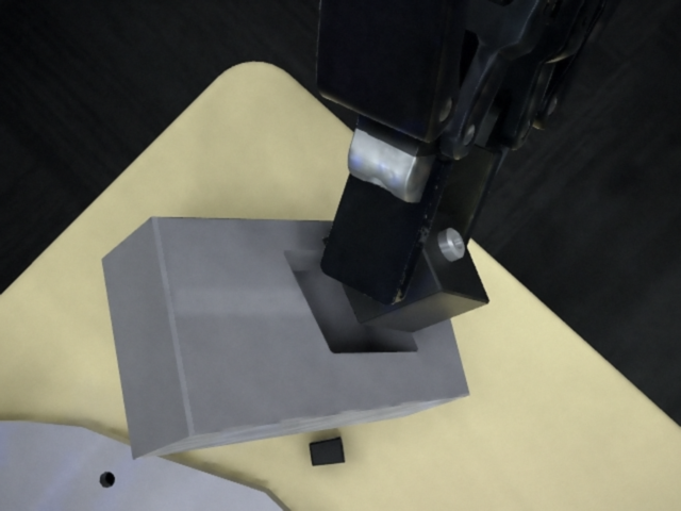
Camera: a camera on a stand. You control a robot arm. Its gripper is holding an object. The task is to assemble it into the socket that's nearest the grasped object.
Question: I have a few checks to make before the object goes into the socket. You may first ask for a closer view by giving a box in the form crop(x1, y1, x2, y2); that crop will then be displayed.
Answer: crop(190, 120, 520, 450)
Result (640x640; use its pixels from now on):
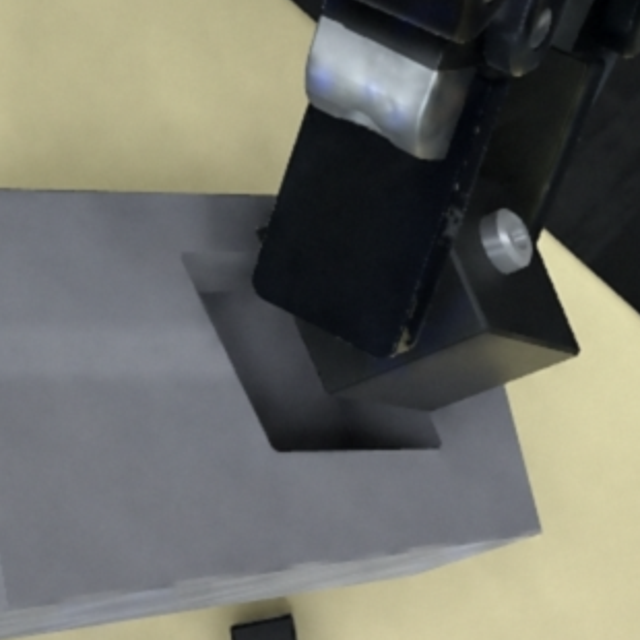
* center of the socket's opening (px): (315, 353)
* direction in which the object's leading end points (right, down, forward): [-0.79, 0.36, 0.51]
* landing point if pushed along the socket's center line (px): (315, 339)
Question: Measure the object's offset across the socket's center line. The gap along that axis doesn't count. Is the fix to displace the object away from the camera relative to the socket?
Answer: No
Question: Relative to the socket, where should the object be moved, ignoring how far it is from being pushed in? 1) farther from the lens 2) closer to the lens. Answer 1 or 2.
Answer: 2
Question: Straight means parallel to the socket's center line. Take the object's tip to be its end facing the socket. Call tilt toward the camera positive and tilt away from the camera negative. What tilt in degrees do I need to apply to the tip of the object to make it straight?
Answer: -17°
